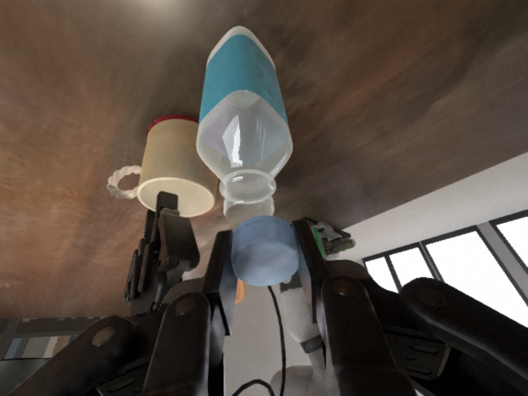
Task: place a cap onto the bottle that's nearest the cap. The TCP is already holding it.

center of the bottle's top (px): [249, 213]
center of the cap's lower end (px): [263, 239]
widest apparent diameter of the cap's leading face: 63 px
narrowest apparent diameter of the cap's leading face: 46 px
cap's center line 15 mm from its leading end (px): [265, 264]
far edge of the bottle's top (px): [250, 224]
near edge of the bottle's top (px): [247, 199]
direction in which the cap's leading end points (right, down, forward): [-0.07, -0.54, 0.84]
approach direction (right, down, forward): [-0.08, -0.84, 0.54]
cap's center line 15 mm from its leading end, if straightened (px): [266, 271]
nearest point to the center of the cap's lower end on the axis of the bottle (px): [250, 240]
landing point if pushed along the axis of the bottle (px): [261, 212]

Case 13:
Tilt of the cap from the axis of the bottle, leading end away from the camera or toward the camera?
away

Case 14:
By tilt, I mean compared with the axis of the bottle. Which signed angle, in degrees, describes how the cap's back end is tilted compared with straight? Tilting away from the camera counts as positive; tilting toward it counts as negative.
-24°

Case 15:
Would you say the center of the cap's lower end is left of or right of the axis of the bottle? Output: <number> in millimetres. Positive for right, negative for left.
6.3

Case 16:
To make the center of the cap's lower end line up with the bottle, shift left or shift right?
left

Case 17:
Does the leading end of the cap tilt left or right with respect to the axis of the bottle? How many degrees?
right, 1 degree
